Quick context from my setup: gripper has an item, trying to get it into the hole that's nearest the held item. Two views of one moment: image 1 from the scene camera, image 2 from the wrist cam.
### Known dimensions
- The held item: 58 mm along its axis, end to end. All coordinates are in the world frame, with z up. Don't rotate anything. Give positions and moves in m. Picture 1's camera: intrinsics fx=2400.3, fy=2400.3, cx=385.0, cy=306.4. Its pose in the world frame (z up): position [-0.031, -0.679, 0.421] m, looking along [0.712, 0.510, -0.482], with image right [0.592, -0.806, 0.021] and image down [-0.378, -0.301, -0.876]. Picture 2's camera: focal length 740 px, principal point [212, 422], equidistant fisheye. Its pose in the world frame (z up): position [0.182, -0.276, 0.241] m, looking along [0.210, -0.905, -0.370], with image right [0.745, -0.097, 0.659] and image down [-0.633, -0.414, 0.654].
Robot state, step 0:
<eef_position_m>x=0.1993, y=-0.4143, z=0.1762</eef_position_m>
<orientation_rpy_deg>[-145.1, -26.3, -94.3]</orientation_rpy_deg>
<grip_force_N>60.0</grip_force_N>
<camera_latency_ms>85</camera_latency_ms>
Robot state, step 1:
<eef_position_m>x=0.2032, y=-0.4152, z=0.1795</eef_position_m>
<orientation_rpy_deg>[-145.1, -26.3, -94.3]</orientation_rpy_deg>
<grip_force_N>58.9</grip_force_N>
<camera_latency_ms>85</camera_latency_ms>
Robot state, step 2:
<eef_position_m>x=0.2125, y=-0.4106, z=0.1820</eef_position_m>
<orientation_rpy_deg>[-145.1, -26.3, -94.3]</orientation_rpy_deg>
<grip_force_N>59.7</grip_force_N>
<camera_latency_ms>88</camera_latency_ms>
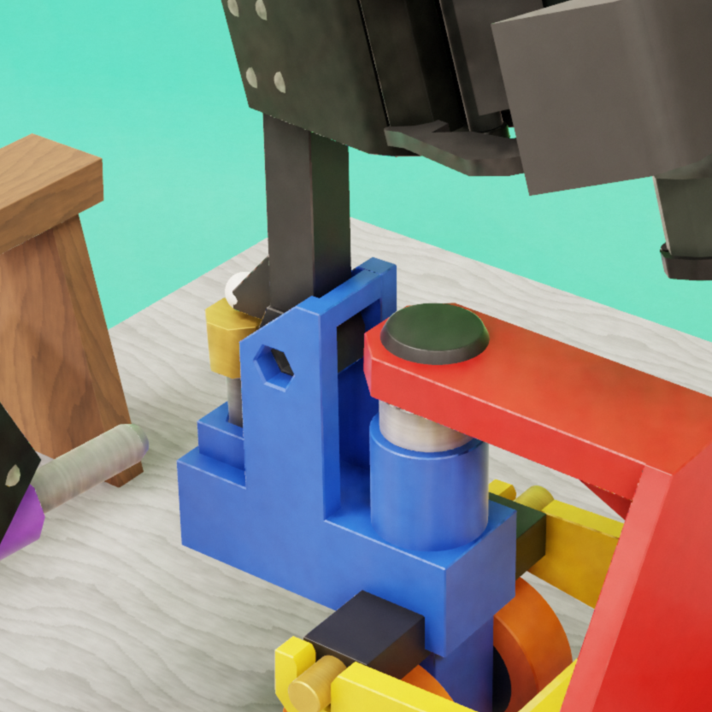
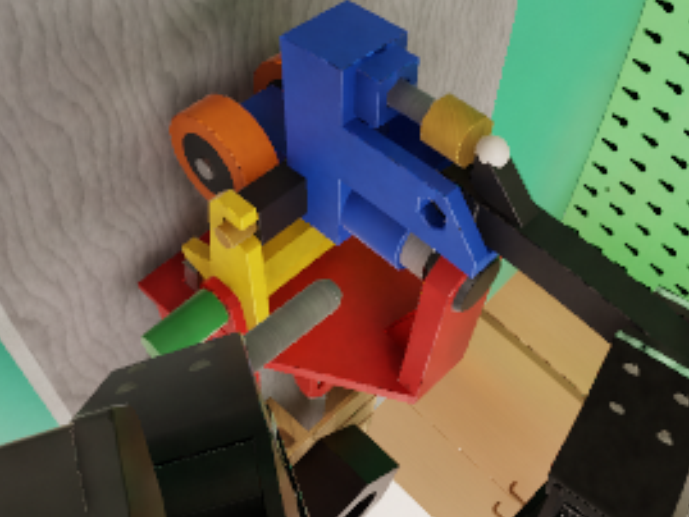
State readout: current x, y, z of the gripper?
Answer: x=0.2125, y=-0.4106, z=0.1820

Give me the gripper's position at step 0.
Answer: x=0.1993, y=-0.4143, z=0.1762

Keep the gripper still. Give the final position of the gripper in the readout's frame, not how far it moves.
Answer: x=0.2125, y=-0.4106, z=0.1820
